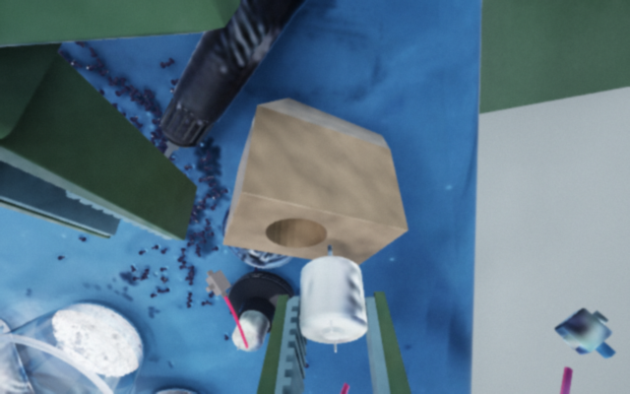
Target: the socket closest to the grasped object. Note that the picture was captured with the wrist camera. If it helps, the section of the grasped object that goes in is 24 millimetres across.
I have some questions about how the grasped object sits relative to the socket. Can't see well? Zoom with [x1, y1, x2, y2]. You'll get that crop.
[180, 114, 460, 394]
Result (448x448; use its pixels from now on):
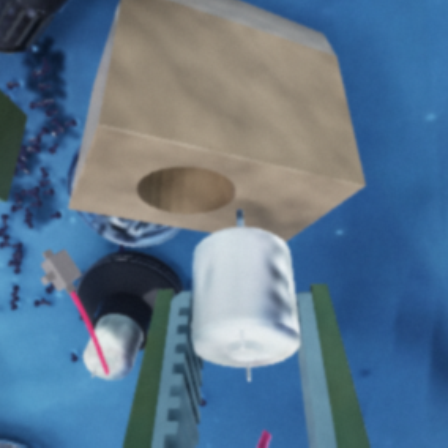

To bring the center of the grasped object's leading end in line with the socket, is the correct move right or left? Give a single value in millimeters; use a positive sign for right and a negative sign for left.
-14.4

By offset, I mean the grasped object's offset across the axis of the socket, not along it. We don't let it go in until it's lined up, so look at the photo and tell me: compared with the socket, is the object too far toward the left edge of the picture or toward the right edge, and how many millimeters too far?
Toward the right edge, 14.4 mm

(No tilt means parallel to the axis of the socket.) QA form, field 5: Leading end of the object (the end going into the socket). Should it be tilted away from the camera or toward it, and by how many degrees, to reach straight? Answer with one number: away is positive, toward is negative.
-11°

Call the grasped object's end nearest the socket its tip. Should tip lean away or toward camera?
toward

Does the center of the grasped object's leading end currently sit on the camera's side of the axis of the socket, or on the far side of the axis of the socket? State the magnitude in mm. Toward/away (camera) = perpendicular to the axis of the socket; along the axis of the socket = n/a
Far side, 3.5 mm
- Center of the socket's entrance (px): [186, 192]
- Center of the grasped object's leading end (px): [239, 210]
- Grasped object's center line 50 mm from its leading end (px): [248, 423]
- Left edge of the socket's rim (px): [136, 192]
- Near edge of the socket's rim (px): [183, 166]
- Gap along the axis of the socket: 3.8 mm
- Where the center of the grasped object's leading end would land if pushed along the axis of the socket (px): [239, 198]
